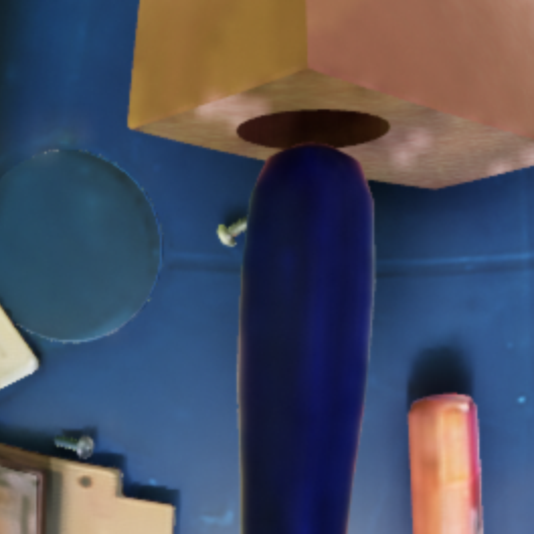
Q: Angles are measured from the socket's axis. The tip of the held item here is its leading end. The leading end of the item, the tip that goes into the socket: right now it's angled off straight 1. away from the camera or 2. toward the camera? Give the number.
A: 1
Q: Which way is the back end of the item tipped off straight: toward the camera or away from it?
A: The back end is tipped toward the camera.
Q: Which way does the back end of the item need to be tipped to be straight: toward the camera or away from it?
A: The back end needs to be tipped away from the camera.
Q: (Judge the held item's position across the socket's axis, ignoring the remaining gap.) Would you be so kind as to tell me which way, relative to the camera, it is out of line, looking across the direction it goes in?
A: Away from the camera
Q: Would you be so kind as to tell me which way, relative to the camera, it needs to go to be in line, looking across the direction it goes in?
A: Toward the camera
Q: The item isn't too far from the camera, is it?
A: Yes, it is.
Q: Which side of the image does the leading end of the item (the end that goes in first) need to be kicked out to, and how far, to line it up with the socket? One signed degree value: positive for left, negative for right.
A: 4°
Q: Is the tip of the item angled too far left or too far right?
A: Too far right
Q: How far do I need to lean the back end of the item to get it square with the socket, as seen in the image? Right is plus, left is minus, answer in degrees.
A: 4°
